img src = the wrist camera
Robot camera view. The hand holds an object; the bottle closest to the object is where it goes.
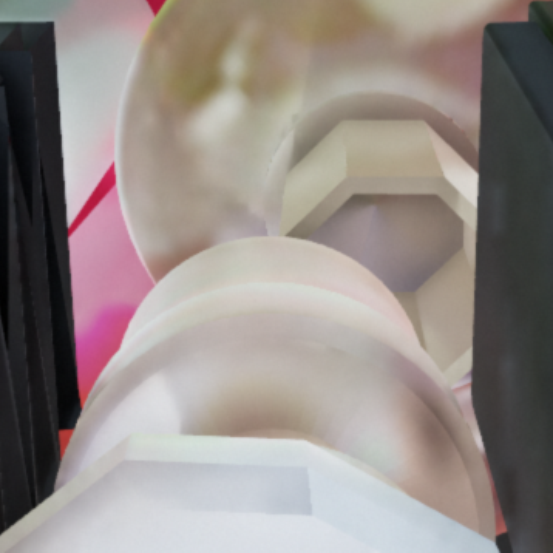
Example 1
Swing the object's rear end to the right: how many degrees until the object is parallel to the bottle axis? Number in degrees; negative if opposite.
-1
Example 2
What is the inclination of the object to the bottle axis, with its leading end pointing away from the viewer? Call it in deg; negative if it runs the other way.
+8
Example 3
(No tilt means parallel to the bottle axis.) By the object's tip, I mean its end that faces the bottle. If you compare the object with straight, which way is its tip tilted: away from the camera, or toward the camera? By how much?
Away from the camera, 8 degrees
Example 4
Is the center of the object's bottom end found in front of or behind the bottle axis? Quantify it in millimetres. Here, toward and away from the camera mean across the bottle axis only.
5.0 mm behind
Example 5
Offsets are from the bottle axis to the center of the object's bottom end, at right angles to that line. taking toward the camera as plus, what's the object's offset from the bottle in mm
-5.0 mm
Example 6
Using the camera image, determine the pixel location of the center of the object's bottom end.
(270, 390)
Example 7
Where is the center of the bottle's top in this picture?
(394, 290)
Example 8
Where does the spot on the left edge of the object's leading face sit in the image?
(114, 394)
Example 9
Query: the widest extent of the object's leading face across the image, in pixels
312
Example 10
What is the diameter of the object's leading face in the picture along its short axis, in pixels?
304
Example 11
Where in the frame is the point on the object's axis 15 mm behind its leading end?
(265, 460)
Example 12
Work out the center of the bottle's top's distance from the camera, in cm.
10.2 cm
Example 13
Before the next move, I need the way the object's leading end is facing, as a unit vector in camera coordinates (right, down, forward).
[0.01, -0.07, 1.00]
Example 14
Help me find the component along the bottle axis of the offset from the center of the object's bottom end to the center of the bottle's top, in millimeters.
7.7
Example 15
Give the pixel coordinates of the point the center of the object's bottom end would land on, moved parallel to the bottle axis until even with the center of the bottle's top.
(274, 351)
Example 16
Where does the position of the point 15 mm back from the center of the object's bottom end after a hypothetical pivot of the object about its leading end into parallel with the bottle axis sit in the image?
(261, 490)
